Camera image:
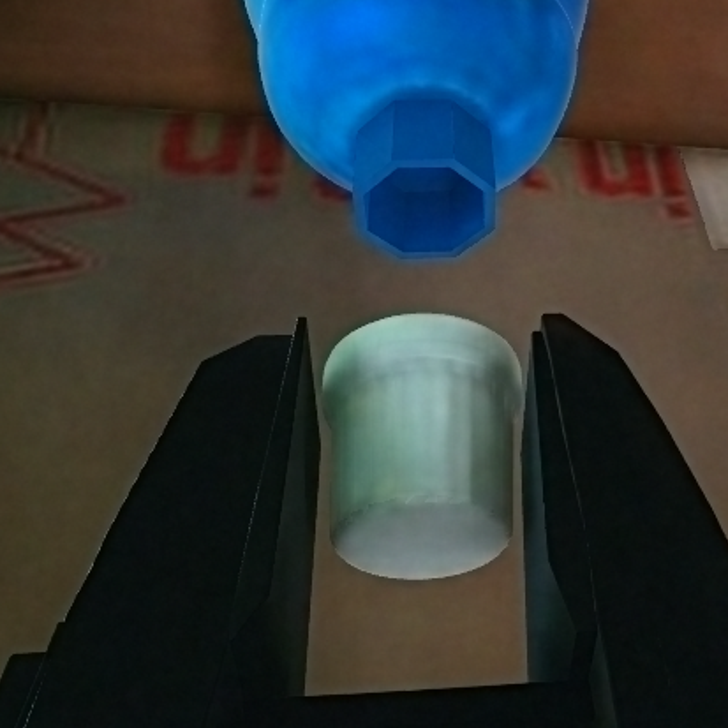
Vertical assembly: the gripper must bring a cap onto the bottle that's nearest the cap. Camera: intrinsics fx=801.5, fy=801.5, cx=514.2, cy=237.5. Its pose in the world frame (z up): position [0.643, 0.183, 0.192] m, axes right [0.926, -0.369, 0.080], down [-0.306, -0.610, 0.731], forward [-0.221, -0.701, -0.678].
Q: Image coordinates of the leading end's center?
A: (423, 372)
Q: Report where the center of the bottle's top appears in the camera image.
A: (425, 211)
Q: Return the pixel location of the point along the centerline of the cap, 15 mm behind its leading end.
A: (423, 473)
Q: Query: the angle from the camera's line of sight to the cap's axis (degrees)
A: 53.7
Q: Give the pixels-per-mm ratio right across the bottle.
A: 7.3
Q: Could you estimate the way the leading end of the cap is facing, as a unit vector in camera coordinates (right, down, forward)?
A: [-0.08, -0.70, 0.71]
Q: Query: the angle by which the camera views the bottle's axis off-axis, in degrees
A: 45.1
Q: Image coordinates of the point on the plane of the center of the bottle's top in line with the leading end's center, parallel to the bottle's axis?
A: (423, 270)
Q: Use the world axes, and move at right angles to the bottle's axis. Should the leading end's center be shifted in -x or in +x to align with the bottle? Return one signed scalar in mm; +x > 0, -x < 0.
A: 6
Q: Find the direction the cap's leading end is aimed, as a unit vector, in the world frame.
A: [-0.02, -0.04, -1.00]
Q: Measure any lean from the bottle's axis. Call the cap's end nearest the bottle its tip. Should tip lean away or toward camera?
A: toward
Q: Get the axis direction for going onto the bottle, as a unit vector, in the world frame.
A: [0.00, 0.00, -1.00]
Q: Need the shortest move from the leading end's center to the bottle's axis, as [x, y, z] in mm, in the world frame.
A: [5.9, 11.0, 0.0]
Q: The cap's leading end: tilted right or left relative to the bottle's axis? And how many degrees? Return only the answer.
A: 0.3° right
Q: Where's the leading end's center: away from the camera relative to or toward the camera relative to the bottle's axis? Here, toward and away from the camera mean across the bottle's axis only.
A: away
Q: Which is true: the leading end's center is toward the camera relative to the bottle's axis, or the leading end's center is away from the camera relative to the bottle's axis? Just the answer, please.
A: away
